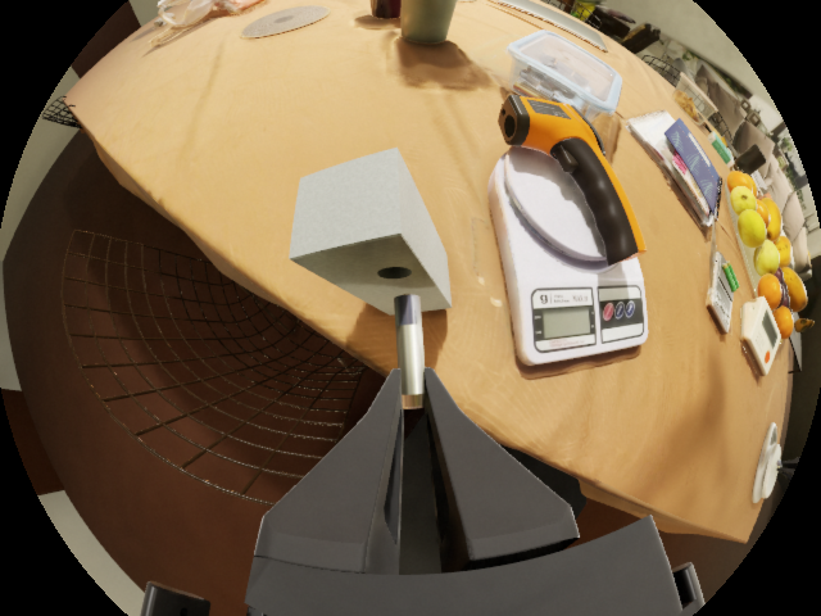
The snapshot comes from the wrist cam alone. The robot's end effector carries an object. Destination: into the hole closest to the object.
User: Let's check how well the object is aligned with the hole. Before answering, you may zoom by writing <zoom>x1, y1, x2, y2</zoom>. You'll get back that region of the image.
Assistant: <zoom>300, 240, 490, 430</zoom>
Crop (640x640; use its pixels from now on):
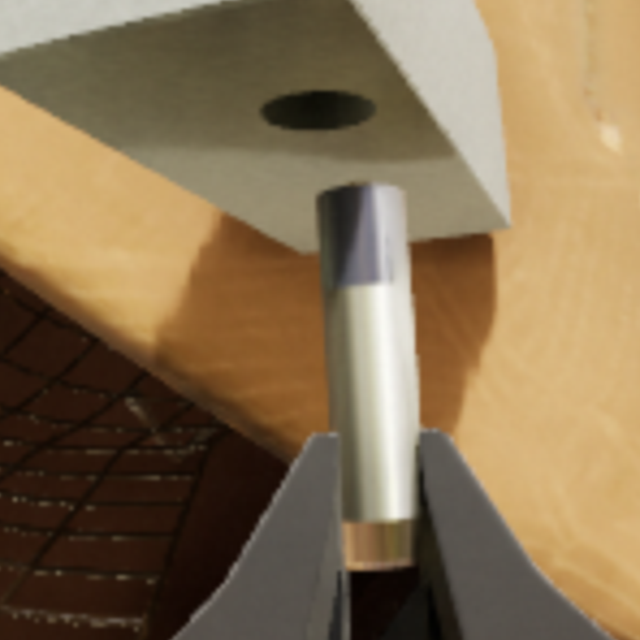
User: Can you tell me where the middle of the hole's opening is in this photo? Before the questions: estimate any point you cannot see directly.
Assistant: [318, 111]
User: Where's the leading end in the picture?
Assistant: [359, 183]
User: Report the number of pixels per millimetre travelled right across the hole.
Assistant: 8.1
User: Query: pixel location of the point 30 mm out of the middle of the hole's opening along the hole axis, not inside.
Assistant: [328, 356]
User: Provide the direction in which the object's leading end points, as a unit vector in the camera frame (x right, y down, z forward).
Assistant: [-0.06, -0.98, 0.20]
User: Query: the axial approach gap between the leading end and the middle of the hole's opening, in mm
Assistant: 10.1 mm
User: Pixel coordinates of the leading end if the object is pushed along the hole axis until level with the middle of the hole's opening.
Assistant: [355, 103]
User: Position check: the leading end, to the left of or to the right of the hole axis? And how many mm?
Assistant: Right, 4.5 mm
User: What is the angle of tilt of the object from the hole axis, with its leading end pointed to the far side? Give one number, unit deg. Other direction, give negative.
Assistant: -2
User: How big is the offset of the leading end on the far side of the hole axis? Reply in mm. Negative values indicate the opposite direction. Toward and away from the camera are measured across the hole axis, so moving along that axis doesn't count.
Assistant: -2.1
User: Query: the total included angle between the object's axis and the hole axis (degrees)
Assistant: 2°
